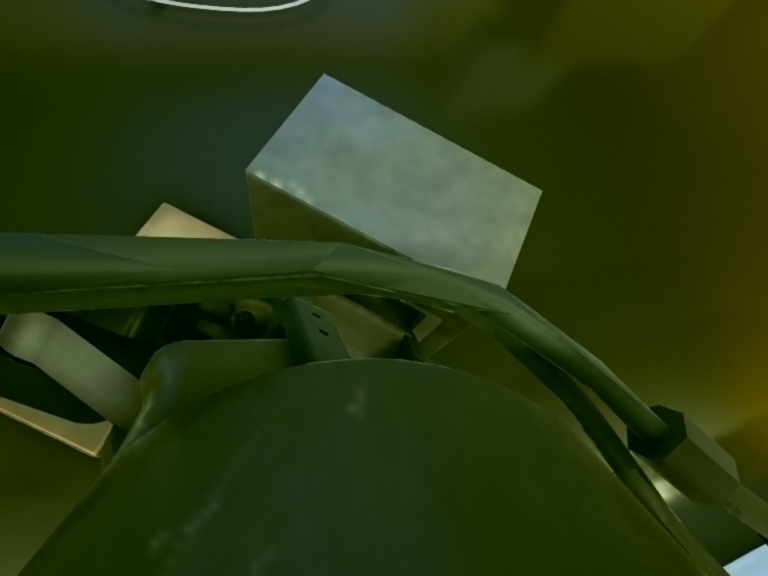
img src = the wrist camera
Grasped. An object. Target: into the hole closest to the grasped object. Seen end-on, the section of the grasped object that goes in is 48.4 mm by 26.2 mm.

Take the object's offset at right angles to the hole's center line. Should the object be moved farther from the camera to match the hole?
Yes
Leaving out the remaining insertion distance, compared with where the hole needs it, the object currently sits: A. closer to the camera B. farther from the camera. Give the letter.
A
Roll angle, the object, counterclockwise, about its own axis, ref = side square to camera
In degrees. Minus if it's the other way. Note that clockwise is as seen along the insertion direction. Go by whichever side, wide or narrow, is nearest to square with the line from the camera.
-9
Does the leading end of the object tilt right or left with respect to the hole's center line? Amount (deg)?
Left, 1°
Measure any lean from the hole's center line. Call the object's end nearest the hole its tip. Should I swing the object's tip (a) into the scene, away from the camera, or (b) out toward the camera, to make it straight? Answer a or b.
a
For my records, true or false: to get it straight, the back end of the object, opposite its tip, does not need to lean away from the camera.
True
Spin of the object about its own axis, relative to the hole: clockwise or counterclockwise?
Clockwise
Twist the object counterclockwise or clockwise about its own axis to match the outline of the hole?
Counterclockwise
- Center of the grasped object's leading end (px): [355, 311]
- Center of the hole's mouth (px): [362, 297]
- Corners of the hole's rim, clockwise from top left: [310, 252], [427, 315], [407, 335], [307, 282]
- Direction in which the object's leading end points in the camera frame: [0.42, -0.83, 0.38]
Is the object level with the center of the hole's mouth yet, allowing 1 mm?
No
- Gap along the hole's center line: 10.3 mm
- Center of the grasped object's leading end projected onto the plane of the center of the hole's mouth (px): [366, 291]
